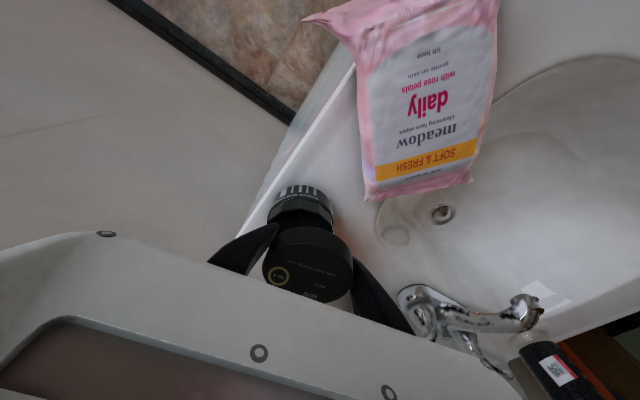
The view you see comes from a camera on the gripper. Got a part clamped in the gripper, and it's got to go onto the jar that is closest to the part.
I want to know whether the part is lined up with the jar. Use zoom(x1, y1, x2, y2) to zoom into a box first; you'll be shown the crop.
zoom(210, 150, 390, 330)
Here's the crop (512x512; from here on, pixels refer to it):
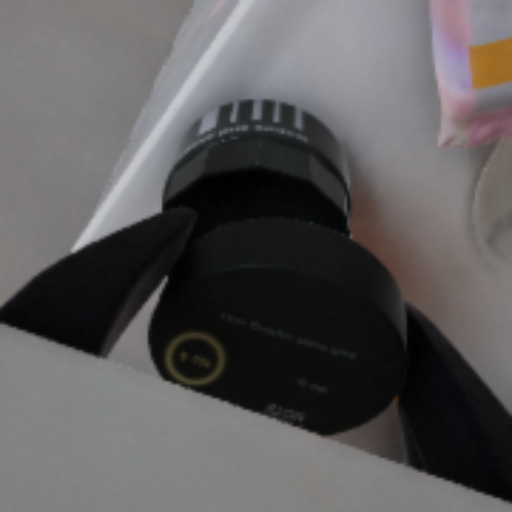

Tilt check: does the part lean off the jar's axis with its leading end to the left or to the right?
Right

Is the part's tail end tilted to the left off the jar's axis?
Yes

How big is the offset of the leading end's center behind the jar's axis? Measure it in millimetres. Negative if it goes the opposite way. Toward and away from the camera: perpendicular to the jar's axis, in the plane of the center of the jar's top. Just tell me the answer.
+4.9

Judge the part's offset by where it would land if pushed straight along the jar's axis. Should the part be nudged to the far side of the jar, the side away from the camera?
No
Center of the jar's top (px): [253, 247]
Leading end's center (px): [284, 309]
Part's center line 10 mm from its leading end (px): [280, 335]
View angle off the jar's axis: 42°
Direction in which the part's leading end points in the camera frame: [0.10, -0.52, 0.85]
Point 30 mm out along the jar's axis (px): [246, 318]
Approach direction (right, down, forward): [-0.02, -0.53, 0.85]
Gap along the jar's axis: 21.5 mm
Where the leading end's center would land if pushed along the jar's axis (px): [286, 260]
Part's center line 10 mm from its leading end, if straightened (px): [284, 335]
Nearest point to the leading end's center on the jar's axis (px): [248, 296]
